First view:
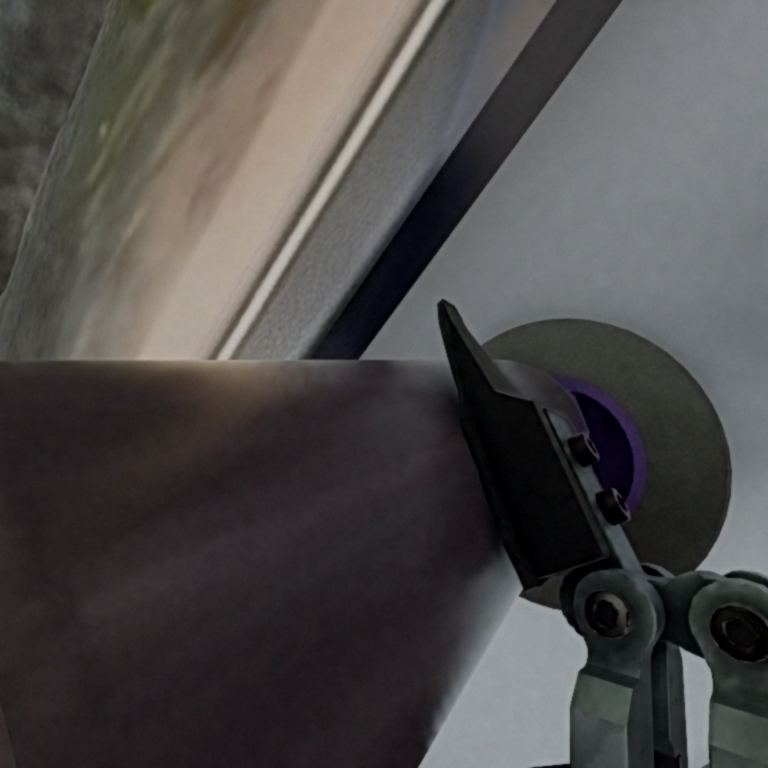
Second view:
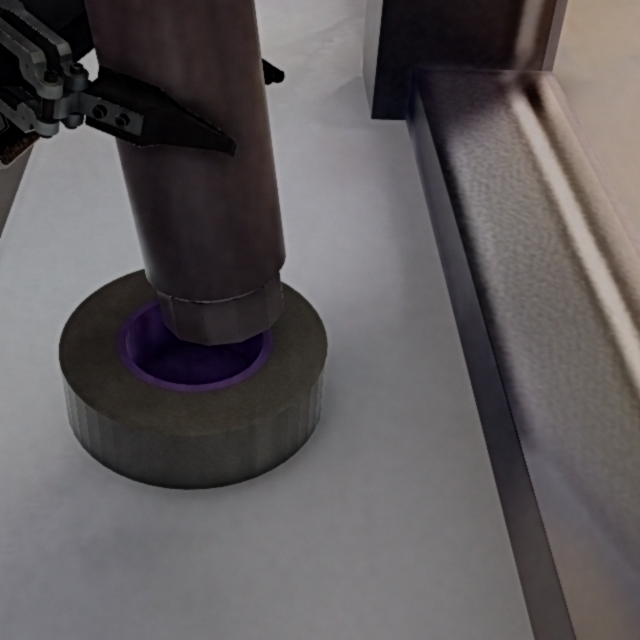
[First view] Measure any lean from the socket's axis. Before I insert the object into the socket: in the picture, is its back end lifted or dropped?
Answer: Dropped
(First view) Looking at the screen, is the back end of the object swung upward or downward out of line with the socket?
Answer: downward
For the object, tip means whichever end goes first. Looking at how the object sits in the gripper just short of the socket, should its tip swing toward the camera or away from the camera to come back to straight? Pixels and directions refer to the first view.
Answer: Its tip should swing 2° toward the camera.
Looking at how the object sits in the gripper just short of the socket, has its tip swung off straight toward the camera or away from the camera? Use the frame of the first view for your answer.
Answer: Its tip has swung 2° away from the camera.
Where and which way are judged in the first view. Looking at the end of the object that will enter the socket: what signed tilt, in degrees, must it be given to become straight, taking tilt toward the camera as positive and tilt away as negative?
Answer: 2°
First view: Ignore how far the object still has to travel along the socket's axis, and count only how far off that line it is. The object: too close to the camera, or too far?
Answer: Too far
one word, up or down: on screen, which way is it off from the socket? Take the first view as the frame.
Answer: up
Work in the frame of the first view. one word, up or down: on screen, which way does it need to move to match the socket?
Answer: down
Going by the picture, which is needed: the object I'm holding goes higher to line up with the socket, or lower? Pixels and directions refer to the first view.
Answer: lower
